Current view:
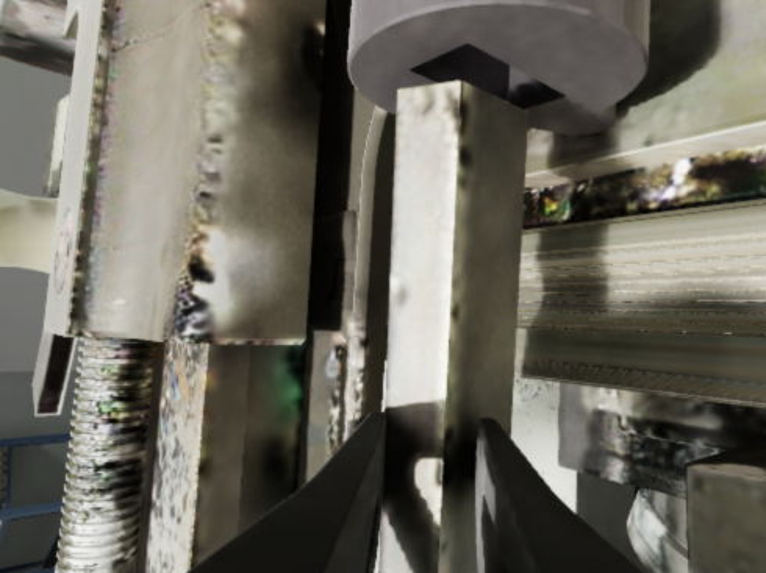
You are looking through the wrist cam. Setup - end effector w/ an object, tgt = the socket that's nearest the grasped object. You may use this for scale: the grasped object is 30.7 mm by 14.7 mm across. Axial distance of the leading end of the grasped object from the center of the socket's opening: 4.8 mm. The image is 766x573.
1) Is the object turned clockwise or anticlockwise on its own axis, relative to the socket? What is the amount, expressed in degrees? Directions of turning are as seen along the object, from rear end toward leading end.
14° clockwise
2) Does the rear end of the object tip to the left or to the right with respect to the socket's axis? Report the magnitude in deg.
0°
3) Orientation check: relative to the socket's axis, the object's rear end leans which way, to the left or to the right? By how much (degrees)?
0°
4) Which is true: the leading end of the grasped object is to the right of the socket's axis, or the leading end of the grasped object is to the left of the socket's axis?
Left
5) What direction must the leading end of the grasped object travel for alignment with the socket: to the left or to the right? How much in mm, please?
5 mm right
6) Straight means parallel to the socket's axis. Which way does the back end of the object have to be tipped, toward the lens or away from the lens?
Toward the lens
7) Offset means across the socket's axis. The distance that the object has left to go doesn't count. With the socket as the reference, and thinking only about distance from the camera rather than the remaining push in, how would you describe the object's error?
Closer to the camera than the target
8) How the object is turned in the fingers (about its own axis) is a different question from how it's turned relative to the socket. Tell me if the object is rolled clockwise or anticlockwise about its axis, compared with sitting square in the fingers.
Anticlockwise
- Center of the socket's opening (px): (490, 83)
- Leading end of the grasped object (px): (467, 100)
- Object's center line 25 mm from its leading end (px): (461, 219)
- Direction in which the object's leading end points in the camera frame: [0.04, -1.00, -0.07]
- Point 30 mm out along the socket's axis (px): (484, 221)
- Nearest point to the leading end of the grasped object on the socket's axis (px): (489, 105)
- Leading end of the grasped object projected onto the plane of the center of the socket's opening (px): (468, 78)
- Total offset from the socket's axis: 5 mm
